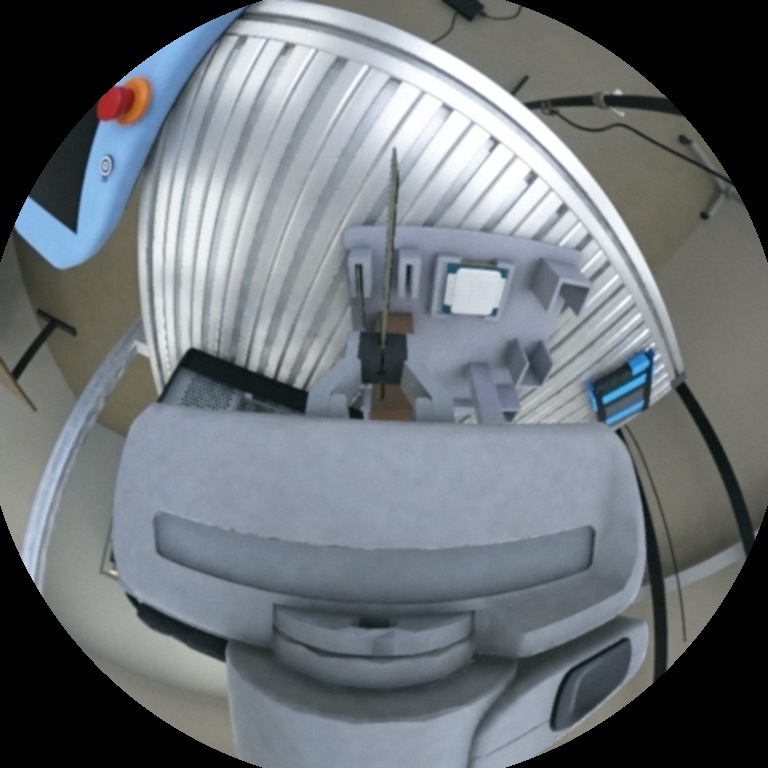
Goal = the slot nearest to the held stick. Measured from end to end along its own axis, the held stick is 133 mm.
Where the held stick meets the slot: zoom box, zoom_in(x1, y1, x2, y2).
zoom_in(210, 160, 530, 480)
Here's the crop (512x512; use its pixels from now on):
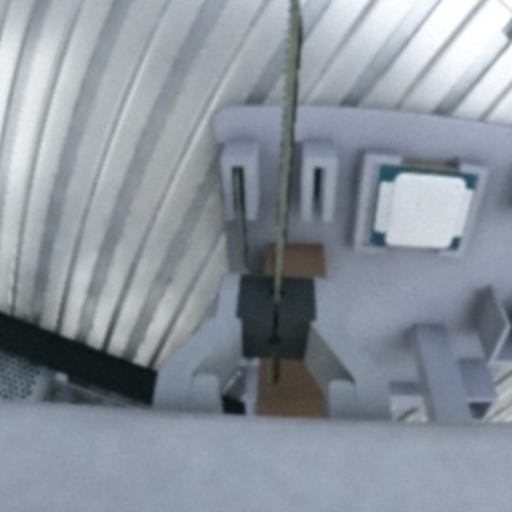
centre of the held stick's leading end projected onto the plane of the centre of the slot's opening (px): (271, 386)
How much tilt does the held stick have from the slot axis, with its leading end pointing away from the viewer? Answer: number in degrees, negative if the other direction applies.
9.1
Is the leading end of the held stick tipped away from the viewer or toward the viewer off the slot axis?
away
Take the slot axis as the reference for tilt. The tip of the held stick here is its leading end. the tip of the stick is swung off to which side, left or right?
left
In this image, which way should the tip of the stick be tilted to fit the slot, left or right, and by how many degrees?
Right, 2.5 degrees
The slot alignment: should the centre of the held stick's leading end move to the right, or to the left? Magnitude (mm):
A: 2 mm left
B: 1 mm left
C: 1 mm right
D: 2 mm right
D
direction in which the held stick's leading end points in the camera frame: [-0.04, 0.52, 0.85]
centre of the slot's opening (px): (276, 355)
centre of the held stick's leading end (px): (271, 371)
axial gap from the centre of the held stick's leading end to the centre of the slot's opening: 10 mm
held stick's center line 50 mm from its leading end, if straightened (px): (268, 269)
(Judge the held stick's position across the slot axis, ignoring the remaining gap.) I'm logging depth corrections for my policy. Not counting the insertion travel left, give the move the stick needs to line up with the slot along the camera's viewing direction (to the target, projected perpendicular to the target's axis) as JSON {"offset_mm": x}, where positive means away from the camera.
{"offset_mm": 17}
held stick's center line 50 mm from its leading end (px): (276, 287)
